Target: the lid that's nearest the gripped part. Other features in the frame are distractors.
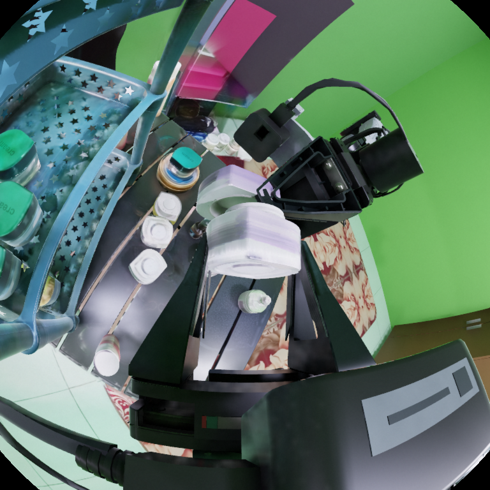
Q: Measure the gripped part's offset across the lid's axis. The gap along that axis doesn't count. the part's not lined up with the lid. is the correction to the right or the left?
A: to the left
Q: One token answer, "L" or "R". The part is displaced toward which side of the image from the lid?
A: R
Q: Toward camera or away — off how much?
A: 8 mm toward the camera.
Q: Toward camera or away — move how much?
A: 8 mm away from the camera.
